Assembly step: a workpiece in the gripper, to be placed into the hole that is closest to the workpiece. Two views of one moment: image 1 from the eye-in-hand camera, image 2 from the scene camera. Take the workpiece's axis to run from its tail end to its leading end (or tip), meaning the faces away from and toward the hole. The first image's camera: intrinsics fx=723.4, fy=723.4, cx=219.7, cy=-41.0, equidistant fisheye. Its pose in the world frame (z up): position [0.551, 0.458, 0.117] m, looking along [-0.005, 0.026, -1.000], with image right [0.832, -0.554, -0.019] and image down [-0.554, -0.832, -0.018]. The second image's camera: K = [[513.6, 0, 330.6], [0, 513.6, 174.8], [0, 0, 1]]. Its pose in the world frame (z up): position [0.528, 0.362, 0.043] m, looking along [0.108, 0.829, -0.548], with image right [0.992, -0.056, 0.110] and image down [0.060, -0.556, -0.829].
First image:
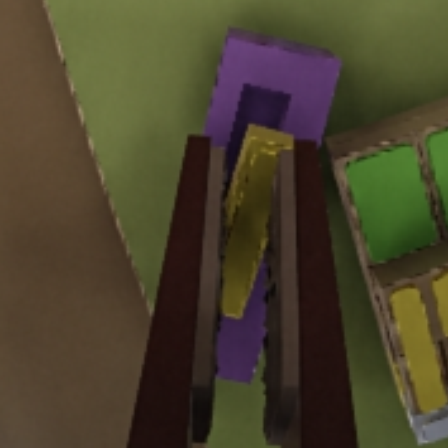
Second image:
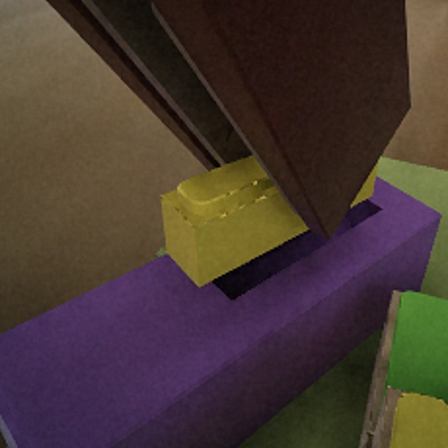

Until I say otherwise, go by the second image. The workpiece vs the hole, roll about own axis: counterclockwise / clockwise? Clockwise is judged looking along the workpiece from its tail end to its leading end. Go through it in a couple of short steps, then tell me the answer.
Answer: Across its leading end, its midline runs from [182, 269] to [355, 184]
Matched to the hole, that would run from [185, 272] to [351, 182]
So it's rolled about 3° clockwise
Answer: Clockwise
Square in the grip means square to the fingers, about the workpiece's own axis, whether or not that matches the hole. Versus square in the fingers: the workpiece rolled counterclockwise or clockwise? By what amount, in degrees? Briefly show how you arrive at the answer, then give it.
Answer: Across its leading end, its midline runs from [182, 269] to [355, 184]
Square in the fingers, that would run from [200, 284] to [338, 175]
So it's rolled about 13° clockwise
Answer: Clockwise, 13°
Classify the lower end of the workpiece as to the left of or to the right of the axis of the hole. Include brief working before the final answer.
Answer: Leading end at [279, 221], hole at [298, 234]
Gap along the axis ≈ 6.0 mm
Pushed straight in, it lands at [277, 251]
Its miss has a component of 18.8 px left
Scale that way ≈ 6.4 px/mm
Offset = 18.8 / 6.4 = 2.9 mm
Answer: Left
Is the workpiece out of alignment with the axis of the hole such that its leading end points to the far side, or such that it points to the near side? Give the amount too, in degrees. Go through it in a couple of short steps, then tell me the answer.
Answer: If it were straight, the workpiece would be seen about 51° from end-on
It's seen about 50° from end-on
Its tail end leans 51 - 50 = 1° to the near side, so its leading end points to the far side
Answer: Far side, 1°
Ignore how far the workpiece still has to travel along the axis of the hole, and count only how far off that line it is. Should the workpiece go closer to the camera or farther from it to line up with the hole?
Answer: Farther
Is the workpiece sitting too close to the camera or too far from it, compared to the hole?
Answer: Too close
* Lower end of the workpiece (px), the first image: [245, 213]
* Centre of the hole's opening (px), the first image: [245, 175]
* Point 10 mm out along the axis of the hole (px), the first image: [246, 191]
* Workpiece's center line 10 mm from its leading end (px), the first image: [245, 233]
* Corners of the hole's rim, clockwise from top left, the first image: [243, 83], [291, 94], [247, 260], [201, 250]
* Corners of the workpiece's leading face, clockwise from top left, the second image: [166, 252], [338, 173], [372, 195], [198, 287]
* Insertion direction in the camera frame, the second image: [-0.11, 0.83, 0.55]
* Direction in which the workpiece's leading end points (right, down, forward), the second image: [-0.10, 0.82, 0.56]
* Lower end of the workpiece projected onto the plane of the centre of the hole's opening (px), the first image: [244, 202]
